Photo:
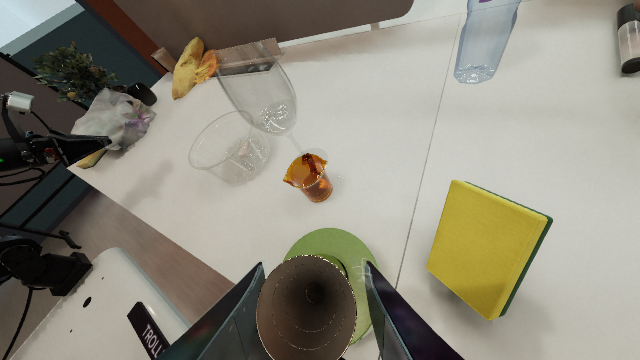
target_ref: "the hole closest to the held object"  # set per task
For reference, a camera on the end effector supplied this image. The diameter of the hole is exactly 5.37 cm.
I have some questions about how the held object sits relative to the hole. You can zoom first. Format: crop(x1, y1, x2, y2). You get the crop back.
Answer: crop(150, 150, 360, 360)
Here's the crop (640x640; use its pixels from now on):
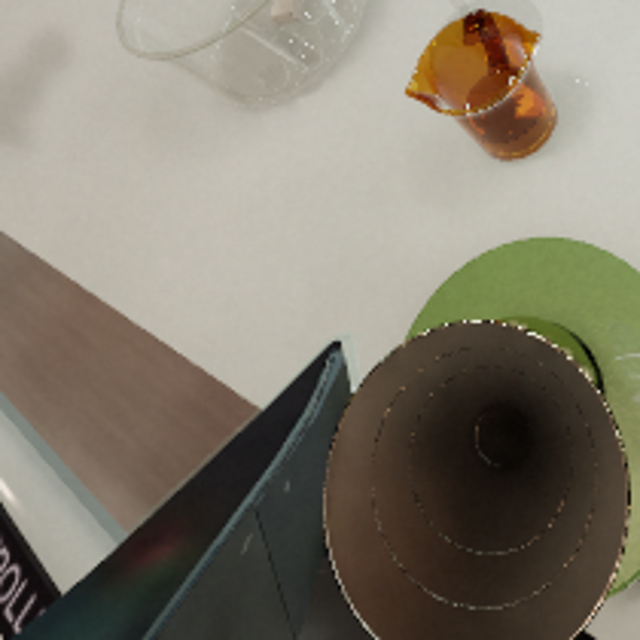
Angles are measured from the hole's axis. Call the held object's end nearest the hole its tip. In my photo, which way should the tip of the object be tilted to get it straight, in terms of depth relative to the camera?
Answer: Toward the camera
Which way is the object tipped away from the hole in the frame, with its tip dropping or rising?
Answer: rising
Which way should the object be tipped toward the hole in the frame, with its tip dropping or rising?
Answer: dropping
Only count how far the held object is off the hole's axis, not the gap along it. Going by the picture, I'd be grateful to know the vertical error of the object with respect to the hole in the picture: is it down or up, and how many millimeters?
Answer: Down, 1.6 mm
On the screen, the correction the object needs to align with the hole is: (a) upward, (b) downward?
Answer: (a) upward
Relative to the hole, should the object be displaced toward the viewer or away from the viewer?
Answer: Away from the viewer
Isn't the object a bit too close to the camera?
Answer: Yes
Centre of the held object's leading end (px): (520, 399)
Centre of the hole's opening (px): (531, 398)
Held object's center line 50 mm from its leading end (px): (510, 418)
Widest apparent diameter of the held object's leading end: 177 px
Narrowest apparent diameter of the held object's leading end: 157 px
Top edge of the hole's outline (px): (551, 321)
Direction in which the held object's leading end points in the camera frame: [0.06, 0.37, 0.93]
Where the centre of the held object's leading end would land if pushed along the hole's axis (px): (538, 405)
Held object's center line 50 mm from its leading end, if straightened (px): (456, 379)
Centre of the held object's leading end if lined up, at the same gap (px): (513, 391)
